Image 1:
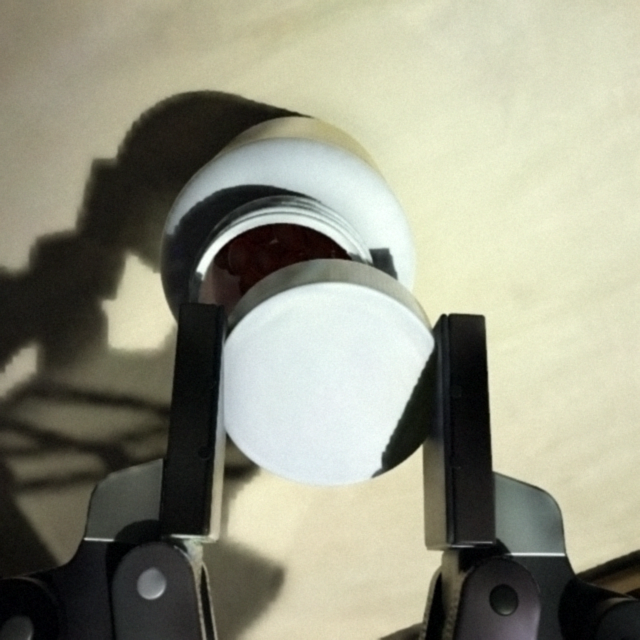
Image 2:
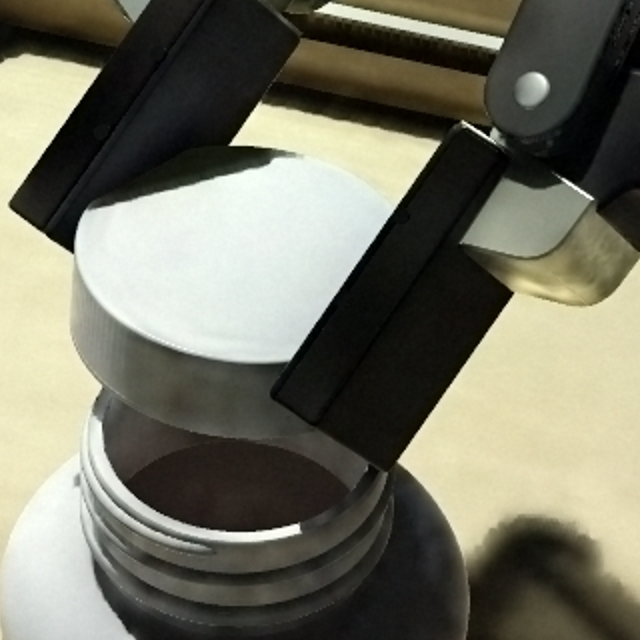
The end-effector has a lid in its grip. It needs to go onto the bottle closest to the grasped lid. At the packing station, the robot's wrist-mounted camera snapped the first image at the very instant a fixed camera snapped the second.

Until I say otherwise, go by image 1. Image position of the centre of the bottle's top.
x=282, y=304
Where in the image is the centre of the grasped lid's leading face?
x=328, y=361
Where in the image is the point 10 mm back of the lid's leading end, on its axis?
x=329, y=387
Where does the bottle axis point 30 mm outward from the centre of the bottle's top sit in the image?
x=274, y=366
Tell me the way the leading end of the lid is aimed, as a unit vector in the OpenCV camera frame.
[-0.02, -0.40, 0.92]
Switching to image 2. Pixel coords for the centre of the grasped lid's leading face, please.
x=241, y=325
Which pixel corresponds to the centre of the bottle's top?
x=238, y=431
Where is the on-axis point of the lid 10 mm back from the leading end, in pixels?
x=246, y=258
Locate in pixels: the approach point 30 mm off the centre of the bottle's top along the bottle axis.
x=244, y=238
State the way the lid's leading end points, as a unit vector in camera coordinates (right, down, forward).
[-0.07, 0.79, 0.61]
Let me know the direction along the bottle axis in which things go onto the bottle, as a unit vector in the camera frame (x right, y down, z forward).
[-0.02, 0.75, 0.66]
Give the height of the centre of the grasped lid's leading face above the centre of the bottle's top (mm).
4.8 mm
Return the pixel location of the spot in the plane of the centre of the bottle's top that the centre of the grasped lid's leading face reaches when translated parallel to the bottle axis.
x=240, y=354
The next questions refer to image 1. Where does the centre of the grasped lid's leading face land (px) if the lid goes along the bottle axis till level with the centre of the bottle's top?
x=327, y=351
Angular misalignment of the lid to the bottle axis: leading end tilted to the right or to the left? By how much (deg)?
Left, 0.8°
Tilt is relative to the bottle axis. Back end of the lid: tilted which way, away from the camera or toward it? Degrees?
Away from the camera, 4.6°
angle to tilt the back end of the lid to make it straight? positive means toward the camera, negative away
+4.6°
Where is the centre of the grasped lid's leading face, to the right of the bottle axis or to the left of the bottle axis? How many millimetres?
Right, 8.8 mm
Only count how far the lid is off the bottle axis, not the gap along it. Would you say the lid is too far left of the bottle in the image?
No
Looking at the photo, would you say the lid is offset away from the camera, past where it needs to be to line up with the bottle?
Yes
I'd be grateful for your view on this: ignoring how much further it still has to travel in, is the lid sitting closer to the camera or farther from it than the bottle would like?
farther
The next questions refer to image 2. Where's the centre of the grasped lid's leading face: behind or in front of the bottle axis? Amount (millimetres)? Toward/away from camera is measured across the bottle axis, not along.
Behind, 12.6 mm
